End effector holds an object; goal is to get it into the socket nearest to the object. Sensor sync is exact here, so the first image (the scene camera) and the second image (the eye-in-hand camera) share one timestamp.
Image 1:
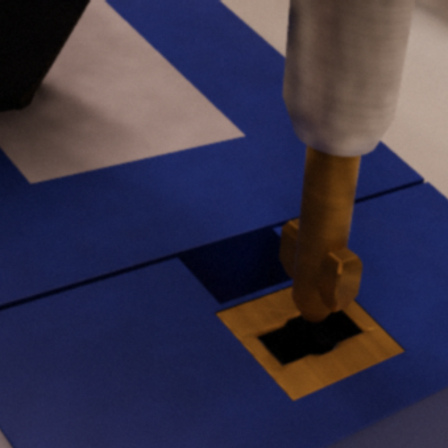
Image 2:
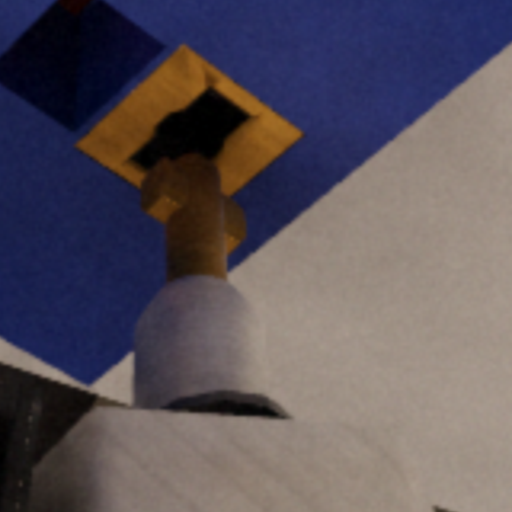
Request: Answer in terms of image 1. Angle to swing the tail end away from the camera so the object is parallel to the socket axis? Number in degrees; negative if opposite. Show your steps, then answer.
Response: Leading end at x=313, y=316
30 mm back along its center line: x=341, y=94
If it were straight, that would be at x=335, y=105
The difference has a component of 13.0 px further from the camera
At about 4.85 px/mm, that's 13.0 / 4.85 = 2.7 mm
Its tail end leans asin(2.7 / 30) = 5° that way, so its leading end points nearer to the camera
Answer: -5
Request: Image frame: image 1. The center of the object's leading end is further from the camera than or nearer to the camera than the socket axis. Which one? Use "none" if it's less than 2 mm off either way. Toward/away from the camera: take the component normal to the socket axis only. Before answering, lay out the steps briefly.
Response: Image 1: leading end at x=313, y=316, socket at x=311, y=331
Image 2: leading end at x=191, y=163, socket at x=190, y=140
Let g be the gap along the axis, d the offset away from image 1's camera, and s the offset to the right in image 1
s ≈ 0.0 mm
In image 1 it looks 2.0 mm out along the axis: 0.72 g + 0.69 d = 2.0
In image 2 it looks 2.4 mm out along the axis: 0.61 g - 0.78 d - 0.1 s = 2.4
Solving: g = 3.3 mm, d = -0.5 mm
Answer: none
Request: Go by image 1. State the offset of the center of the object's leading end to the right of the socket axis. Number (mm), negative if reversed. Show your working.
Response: Leading end at x=313, y=316, socket at x=311, y=331
Gap along the axis ≈ 3.3 mm
Pushed straight in, it lands at x=311, y=334
Its miss has a component of 0.0 px to the left
Scale that way ≈ 7.72 px/mm
Offset = 0.0 / 7.72 = 0.0 mm
Answer: 0.0
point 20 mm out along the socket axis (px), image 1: x=324, y=207
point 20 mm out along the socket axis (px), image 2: x=194, y=264
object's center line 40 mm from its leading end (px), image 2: x=203, y=422
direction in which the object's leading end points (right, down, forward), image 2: [-0.10, -0.59, 0.80]
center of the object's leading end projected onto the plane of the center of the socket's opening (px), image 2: x=190, y=144
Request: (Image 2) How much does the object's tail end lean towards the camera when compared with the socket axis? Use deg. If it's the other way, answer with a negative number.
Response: 5
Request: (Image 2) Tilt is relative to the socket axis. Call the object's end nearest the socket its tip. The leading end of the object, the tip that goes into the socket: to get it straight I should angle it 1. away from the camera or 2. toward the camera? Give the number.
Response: 2
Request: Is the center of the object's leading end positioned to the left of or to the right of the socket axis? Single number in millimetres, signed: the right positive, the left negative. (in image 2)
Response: 0.1
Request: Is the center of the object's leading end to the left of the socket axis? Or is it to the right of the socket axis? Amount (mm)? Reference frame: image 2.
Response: right, 0.1 mm
